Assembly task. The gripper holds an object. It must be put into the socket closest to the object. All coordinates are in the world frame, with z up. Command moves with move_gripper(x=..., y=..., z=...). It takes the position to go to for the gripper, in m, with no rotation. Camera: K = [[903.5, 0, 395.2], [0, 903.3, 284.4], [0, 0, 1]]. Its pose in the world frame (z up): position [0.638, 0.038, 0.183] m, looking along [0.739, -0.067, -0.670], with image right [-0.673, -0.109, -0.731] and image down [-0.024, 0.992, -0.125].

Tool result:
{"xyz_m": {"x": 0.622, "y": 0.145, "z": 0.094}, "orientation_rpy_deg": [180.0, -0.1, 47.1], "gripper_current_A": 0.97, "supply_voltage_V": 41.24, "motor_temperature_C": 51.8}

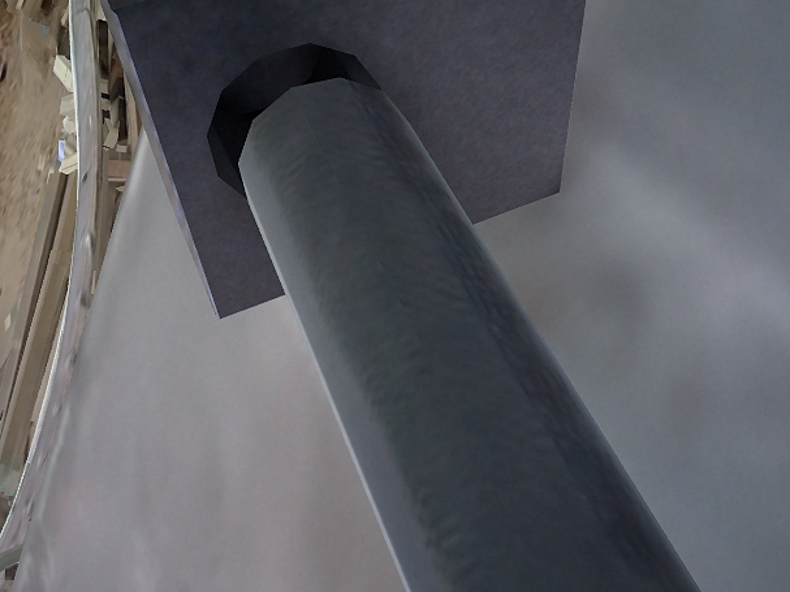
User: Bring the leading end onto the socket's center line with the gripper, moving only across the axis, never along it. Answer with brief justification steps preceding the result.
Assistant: Now at {"x": 0.622, "y": 0.145, "z": 0.094}
Move by {"x": 0.001, "y": 0.001, "z": 0.001}
x: 0.622 + 0.001 = 0.623
y: 0.145 + 0.001 = 0.146
z: 0.094 + 0.001 = 0.095
So: move_gripper(x=0.623, y=0.146, z=0.095)
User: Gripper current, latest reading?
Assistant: 0.97 A
